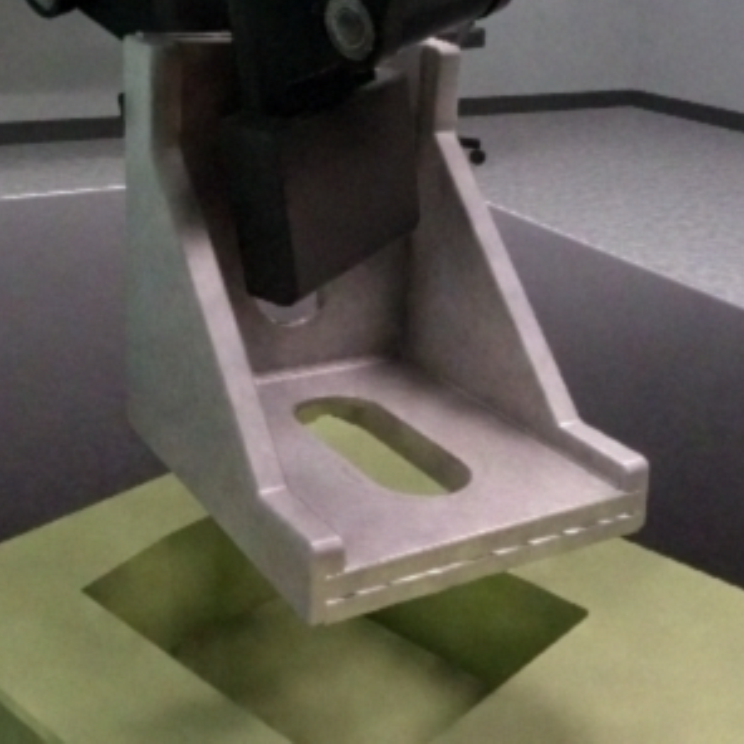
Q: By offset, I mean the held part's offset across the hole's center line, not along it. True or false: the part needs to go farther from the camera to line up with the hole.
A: True

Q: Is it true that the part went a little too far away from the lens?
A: No

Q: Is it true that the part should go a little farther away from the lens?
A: Yes

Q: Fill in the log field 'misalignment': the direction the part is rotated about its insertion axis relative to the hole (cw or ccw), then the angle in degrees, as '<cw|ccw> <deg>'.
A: cw 16

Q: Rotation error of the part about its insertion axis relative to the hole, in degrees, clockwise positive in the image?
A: +16

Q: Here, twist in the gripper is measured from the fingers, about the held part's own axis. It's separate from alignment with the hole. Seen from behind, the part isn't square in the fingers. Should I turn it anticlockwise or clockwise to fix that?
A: anticlockwise

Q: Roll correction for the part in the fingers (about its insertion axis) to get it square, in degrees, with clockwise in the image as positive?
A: -16°

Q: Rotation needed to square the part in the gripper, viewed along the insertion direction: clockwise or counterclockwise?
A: Counterclockwise

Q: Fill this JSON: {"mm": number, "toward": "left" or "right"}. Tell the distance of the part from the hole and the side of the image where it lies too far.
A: {"mm": 3.1, "toward": "right"}
